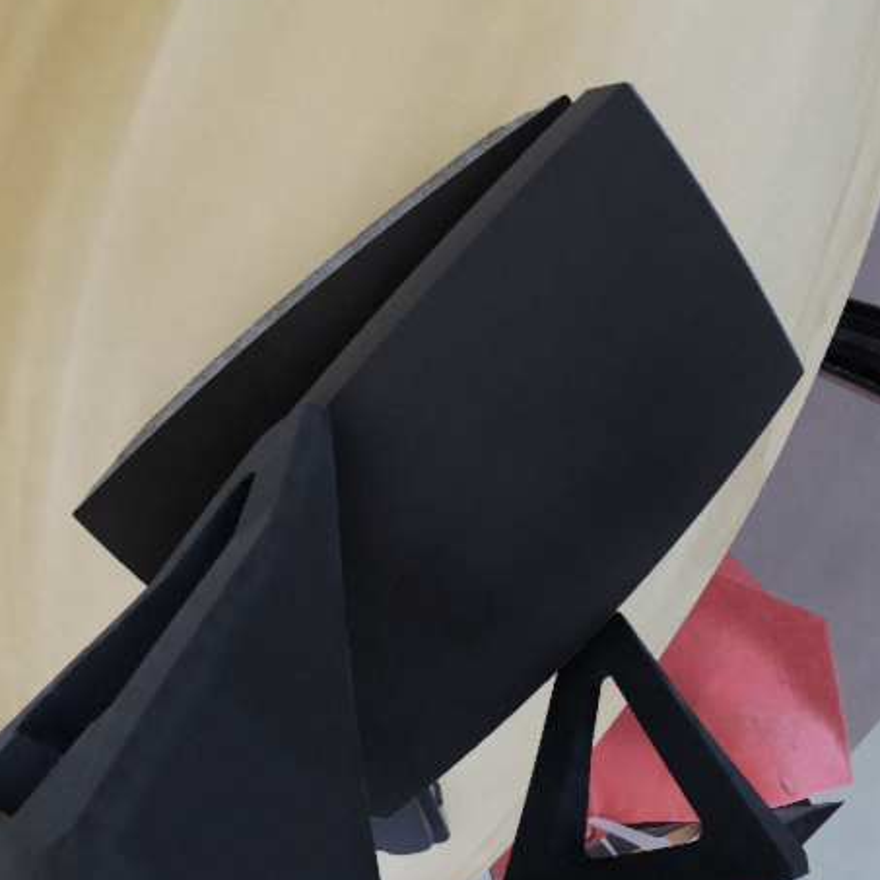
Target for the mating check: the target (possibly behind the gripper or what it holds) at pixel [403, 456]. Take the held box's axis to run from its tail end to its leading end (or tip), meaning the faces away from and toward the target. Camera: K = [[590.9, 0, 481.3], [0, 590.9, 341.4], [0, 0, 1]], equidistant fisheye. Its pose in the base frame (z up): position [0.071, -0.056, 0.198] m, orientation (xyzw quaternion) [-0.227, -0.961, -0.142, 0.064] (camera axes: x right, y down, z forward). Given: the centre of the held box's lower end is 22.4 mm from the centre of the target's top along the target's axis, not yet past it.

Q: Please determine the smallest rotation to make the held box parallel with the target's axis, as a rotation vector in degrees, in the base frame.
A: [6, 10, 0]

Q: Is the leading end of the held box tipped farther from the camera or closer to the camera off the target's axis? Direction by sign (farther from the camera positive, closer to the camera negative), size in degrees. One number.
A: -3

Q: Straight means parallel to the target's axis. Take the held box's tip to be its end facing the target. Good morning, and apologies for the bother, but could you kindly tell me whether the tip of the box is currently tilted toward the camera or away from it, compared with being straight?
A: Toward

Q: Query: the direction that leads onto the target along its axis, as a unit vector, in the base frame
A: [0.00, 0.00, -1.00]

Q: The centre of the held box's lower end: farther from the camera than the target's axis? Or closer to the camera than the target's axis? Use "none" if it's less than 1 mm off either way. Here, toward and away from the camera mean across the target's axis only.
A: farther

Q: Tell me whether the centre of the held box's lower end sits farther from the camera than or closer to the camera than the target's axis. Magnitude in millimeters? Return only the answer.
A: 8 mm farther

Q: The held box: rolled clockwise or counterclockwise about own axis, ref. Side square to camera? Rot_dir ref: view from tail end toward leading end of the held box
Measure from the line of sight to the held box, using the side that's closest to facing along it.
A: counterclockwise

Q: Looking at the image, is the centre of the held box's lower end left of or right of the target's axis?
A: right

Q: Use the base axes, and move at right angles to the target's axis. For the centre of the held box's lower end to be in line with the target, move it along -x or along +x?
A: +x

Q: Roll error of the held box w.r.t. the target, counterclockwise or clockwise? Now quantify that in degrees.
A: 8° counterclockwise

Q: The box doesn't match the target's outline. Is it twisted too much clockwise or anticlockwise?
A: anticlockwise

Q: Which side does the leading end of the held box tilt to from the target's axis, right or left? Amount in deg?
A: 11° left
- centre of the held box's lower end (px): (457, 525)
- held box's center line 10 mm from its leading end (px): (474, 551)
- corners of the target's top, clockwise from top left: (68, 515), (567, 90), (743, 374), (298, 704)
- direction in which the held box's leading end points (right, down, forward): [-0.38, -0.25, 0.89]
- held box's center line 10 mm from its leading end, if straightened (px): (464, 551)
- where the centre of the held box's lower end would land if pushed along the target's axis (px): (443, 478)
